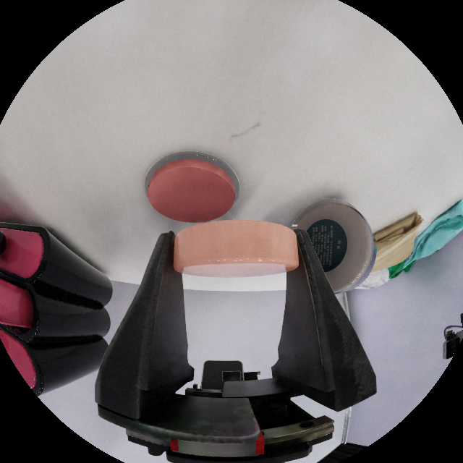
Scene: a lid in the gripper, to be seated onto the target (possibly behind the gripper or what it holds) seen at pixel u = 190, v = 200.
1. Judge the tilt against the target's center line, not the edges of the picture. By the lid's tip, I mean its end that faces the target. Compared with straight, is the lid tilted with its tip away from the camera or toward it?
It's tilted with its tip toward the camera.
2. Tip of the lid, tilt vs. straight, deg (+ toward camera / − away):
8°
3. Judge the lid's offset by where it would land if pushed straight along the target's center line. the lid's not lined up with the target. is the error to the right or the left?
to the right
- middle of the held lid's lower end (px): [235, 243]
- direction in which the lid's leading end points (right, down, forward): [-0.01, -0.94, 0.34]
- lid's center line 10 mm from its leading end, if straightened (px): [237, 263]
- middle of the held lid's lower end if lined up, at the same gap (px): [187, 244]
